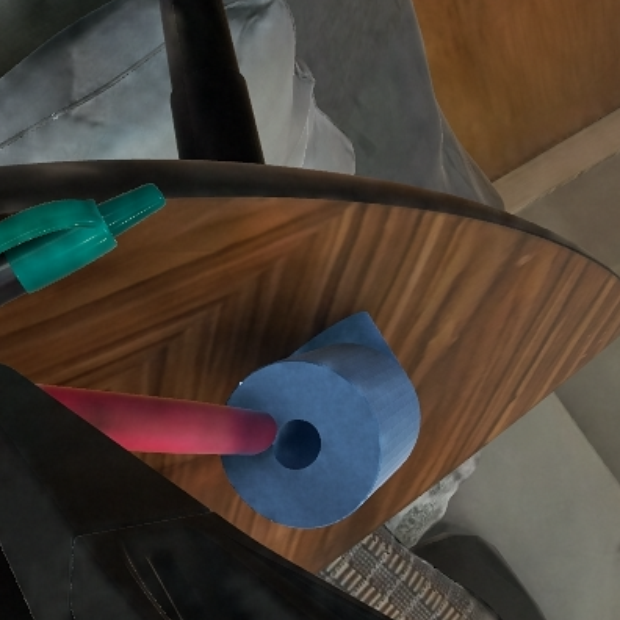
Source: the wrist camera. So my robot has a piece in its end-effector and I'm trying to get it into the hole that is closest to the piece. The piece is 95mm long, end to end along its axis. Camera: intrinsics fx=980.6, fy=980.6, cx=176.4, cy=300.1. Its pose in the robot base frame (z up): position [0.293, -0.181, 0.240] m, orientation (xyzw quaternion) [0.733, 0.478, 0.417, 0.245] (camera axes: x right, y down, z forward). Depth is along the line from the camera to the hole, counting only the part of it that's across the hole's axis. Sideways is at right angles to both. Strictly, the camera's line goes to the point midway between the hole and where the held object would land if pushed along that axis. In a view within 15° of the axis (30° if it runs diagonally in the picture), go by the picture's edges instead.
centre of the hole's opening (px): x=296, y=444
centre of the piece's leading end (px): x=263, y=431
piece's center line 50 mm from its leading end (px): x=106, y=418
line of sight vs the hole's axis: 20 deg
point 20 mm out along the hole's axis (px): x=265, y=463
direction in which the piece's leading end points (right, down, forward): [0.60, 0.15, 0.79]
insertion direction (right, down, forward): [0.40, -0.04, 0.91]
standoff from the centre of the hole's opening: 1.7 mm
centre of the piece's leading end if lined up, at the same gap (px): x=294, y=446
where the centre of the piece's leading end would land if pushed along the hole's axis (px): x=266, y=430
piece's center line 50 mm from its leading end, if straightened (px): x=163, y=482
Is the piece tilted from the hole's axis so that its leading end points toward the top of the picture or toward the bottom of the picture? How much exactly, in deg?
down, 16 deg
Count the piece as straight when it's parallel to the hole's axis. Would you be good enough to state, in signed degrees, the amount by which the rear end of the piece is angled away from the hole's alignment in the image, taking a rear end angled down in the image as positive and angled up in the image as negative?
-16°
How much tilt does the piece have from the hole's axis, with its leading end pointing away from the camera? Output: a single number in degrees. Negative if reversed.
-6
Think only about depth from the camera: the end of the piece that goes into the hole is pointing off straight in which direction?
Toward the camera
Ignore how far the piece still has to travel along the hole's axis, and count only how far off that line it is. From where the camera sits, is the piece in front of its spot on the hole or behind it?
behind
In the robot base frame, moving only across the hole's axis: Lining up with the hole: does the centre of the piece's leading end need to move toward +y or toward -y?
+y
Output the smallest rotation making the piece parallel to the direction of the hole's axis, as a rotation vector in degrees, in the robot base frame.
[-9, 14, -4]
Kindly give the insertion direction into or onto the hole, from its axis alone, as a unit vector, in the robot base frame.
[0.83, 0.42, -0.36]
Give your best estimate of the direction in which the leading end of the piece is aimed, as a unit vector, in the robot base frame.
[0.86, 0.51, -0.08]
